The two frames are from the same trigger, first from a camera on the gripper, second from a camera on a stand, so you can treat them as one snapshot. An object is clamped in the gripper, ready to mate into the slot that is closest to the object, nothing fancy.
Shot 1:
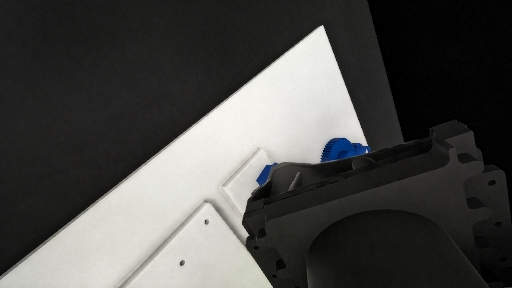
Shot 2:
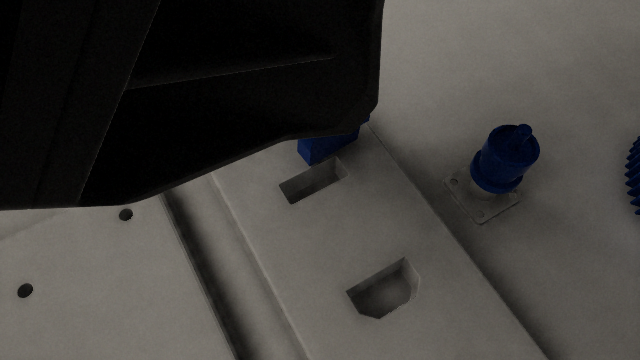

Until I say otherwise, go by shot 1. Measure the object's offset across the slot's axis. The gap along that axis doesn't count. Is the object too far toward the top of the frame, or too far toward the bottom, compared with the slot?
Too far toward the top
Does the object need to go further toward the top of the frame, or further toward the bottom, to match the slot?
Further toward the bottom
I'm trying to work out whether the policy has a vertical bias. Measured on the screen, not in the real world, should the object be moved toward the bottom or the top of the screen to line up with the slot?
Bottom
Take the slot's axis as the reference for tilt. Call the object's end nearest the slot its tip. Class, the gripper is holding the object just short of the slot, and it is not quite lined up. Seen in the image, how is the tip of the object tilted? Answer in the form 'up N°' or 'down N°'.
down 4°
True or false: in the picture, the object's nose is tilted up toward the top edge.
False
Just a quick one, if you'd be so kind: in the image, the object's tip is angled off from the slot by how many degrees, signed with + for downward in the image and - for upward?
+4°
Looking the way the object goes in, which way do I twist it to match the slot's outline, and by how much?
Clockwise, 6°
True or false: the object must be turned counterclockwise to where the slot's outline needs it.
False
